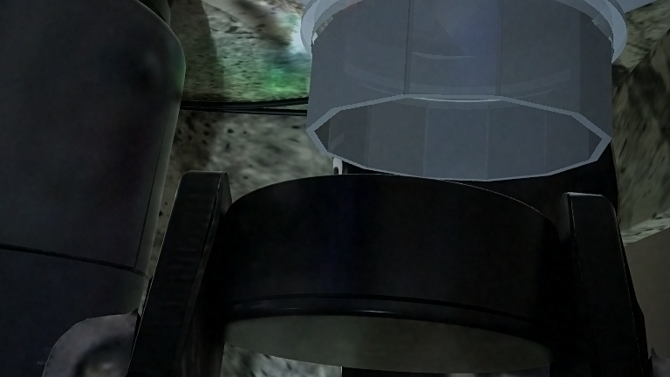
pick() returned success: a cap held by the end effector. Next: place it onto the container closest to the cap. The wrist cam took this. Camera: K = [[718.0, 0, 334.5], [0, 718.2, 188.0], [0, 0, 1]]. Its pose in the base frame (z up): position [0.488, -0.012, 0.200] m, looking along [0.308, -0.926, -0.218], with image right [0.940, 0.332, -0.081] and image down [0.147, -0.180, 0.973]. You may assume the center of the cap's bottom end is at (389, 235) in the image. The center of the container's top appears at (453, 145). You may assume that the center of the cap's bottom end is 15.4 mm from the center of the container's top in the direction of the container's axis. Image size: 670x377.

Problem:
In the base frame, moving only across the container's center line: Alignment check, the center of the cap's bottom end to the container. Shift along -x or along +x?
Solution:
+x
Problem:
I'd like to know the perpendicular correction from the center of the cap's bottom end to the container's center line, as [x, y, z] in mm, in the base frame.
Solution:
[7.8, 6.5, 0.0]
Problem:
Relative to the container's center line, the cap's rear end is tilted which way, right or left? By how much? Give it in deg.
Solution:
right, 1°
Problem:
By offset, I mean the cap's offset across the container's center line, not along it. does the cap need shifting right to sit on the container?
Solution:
yes
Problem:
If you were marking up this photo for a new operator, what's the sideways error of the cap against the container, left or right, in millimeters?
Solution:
Left, 10 mm
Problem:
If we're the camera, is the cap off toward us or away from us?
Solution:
away from us
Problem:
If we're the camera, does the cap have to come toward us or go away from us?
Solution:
toward us
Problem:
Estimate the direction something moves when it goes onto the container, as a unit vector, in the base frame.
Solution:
[0.00, 0.00, -1.00]
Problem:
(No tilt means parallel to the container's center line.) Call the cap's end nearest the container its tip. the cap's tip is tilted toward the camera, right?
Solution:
no
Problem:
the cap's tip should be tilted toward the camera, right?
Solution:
yes
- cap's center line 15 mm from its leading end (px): (384, 324)
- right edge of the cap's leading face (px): (559, 243)
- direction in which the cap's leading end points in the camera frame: [0.08, -0.93, 0.35]
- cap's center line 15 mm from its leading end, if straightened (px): (383, 325)
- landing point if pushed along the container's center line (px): (395, 147)
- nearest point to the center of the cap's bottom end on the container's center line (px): (449, 236)
